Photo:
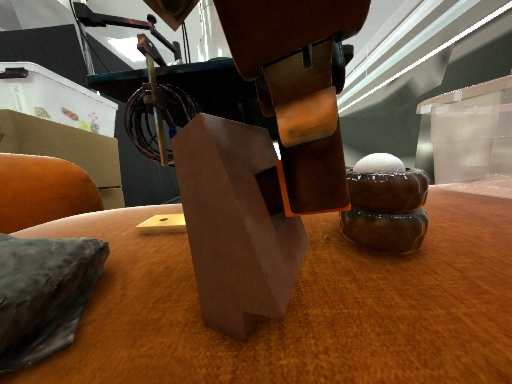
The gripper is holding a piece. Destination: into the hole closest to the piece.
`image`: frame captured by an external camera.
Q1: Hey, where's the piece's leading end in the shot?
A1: (284, 187)
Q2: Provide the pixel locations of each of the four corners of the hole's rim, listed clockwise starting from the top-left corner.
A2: (252, 171), (276, 165), (293, 209), (276, 231)
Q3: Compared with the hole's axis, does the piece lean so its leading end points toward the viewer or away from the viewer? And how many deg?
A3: 13° toward
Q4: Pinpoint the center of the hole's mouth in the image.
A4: (276, 193)
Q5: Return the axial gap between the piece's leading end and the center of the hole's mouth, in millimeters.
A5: 5.8
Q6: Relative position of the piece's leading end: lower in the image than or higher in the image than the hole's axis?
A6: Higher
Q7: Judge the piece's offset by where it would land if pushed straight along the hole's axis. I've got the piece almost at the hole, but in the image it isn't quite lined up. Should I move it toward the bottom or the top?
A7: bottom
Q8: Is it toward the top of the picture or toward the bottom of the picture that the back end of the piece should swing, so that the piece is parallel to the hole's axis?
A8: Up
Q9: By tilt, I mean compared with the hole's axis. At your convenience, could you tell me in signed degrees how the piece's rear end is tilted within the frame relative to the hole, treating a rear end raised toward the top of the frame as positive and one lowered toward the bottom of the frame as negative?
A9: -8°
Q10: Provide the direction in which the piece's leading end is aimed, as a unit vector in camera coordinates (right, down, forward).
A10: [-0.93, 0.16, 0.33]
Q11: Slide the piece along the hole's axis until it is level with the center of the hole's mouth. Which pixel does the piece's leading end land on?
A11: (274, 190)
